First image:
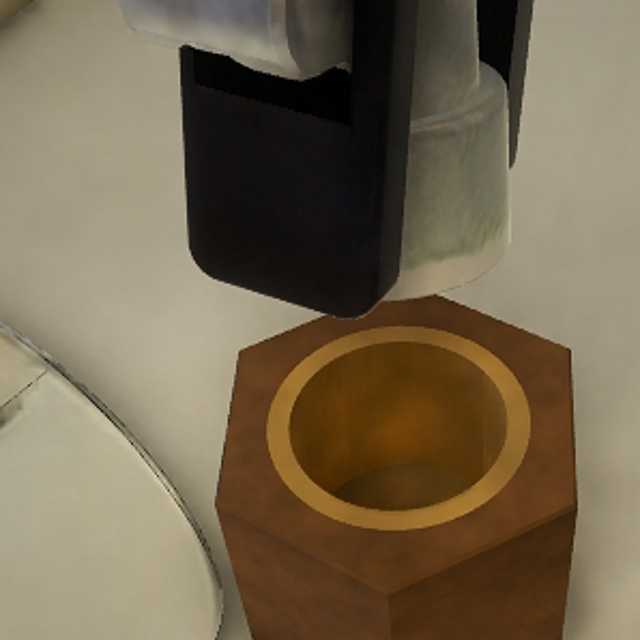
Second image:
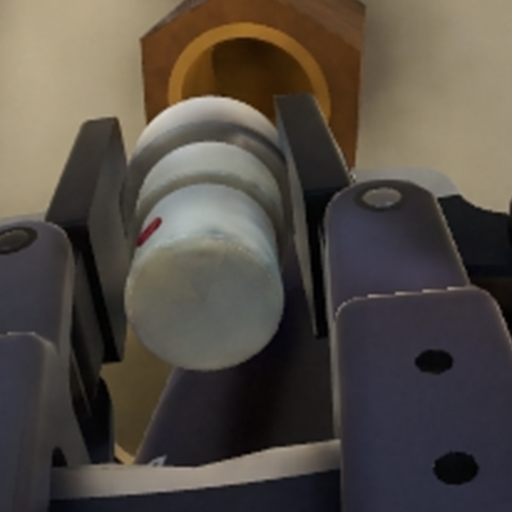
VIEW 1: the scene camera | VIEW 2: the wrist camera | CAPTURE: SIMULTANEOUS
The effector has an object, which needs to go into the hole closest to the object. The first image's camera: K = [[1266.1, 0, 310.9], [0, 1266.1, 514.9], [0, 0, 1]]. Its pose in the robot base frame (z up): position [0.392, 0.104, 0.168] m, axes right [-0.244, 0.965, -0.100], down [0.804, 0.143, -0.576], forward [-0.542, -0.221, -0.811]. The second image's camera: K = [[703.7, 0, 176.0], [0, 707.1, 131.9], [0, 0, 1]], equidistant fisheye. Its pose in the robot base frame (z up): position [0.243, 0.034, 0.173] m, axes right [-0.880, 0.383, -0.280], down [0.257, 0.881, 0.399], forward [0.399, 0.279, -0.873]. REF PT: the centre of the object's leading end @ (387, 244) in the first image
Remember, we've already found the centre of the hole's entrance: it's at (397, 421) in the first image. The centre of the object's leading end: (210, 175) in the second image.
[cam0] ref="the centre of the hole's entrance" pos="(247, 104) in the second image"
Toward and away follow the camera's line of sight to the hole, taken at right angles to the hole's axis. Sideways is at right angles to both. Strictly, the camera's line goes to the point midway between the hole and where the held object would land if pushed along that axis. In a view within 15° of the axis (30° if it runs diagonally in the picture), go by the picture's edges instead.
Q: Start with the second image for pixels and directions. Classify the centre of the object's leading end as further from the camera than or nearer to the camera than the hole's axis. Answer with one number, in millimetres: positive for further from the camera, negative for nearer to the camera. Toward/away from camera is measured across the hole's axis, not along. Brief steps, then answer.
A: The second image: leading end at (210, 175), hole at (247, 104)
The first image: leading end at (387, 244), hole at (397, 421)
Let g be the gap along the axis, d the offset away from the second image's camera, and s the offset to the right in the second image
s ≈ 0.0 mm
In the second image it looks 13.5 mm out along the axis: 0.41 g + 0.91 d = 13.5
In the first image it looks 19.9 mm out along the axis: 0.64 g - 0.68 d + 0.37 s = 19.9
Solving: g = 31.7 mm, d = 0.6 mm
Answer: 0.6
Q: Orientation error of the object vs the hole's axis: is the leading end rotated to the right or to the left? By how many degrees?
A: Left, 8°
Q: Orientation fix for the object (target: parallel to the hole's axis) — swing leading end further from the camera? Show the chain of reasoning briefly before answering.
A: Leading end at (210, 175)
30 mm back along its center line: (210, 247)
If it were straight, that would be at (157, 275)
The difference has a component of 43.9 px nearer to the camera
At about 5.95 px/mm, that's 43.9 / 5.95 = 7.4 mm
Its tail end leans asin(7.4 / 30) = 14° that way, so its leading end points further from the camera
Answer: No
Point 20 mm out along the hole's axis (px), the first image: (389, 316)
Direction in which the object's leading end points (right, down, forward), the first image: [0.09, 0.79, 0.61]
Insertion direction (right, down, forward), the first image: [0.10, 0.58, 0.81]
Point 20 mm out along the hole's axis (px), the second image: (227, 143)
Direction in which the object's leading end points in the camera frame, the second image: [0.05, -0.26, 0.97]
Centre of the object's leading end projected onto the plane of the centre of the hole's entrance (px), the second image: (246, 106)
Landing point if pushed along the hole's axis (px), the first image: (399, 424)
